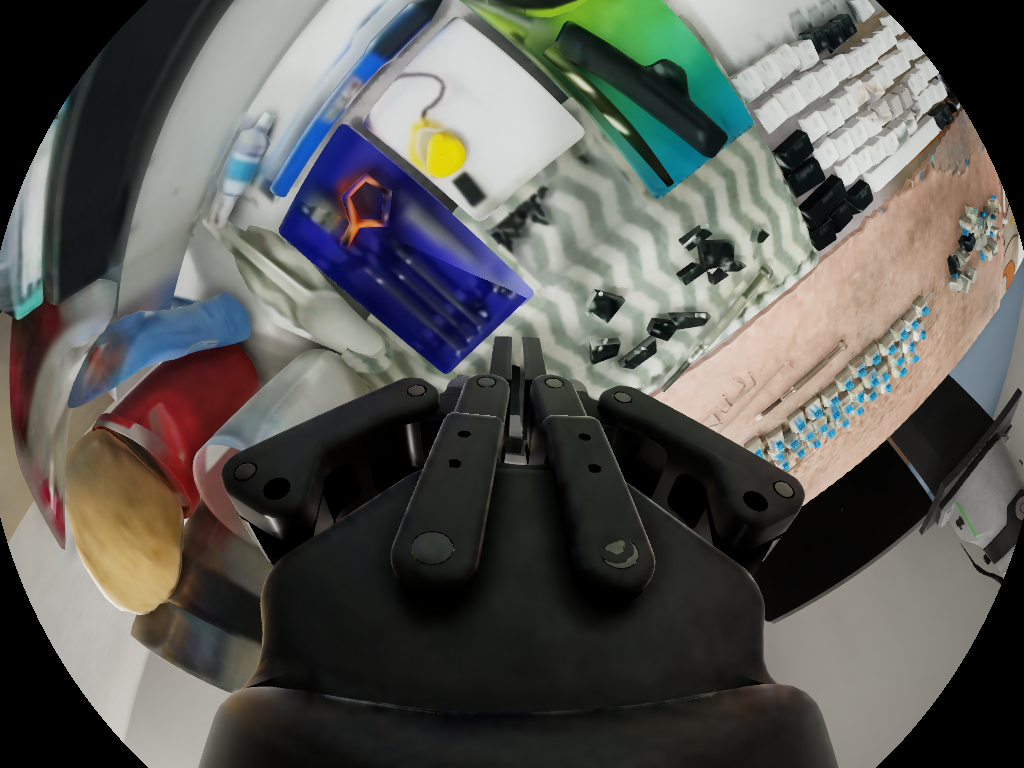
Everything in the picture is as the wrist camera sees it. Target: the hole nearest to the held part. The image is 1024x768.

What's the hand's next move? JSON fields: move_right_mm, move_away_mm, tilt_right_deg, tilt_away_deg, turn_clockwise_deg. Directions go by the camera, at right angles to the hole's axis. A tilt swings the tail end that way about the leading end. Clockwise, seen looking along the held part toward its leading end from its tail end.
{"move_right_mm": -0.3, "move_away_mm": 0.1, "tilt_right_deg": 0, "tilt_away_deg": -1, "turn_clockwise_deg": -26}

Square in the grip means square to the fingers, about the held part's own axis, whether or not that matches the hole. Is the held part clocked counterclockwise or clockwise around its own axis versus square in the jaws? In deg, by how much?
Clockwise, 28°

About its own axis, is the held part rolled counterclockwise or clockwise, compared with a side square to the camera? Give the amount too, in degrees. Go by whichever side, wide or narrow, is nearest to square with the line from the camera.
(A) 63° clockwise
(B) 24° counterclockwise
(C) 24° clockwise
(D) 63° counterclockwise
C
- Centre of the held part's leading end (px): (515, 412)
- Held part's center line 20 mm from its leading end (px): (520, 372)
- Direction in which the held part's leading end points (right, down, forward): [-0.09, 0.82, 0.56]
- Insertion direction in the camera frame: [-0.10, 0.82, 0.57]
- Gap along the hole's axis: 19.0 mm
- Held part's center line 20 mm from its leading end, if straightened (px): (520, 373)
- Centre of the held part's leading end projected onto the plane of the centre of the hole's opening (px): (510, 445)
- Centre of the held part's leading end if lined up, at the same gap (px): (514, 412)
